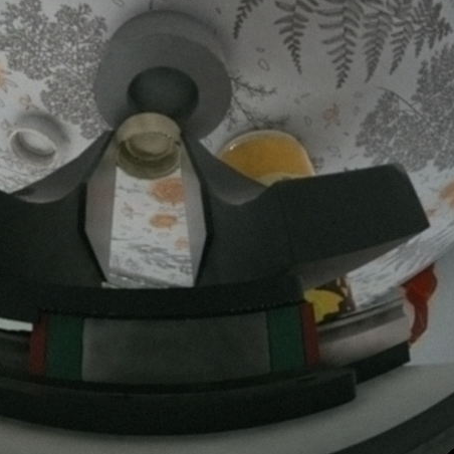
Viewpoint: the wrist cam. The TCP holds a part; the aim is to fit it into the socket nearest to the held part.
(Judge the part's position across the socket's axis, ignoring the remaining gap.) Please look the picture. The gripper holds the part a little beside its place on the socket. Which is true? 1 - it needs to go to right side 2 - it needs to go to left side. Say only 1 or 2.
1
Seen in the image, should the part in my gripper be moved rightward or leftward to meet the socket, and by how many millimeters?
Rightward, 4.6 mm
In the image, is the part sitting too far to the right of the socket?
No
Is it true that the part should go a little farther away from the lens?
No
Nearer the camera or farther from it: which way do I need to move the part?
Nearer the camera.
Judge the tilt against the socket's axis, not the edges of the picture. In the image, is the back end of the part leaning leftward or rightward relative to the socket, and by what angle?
Rightward, 3°
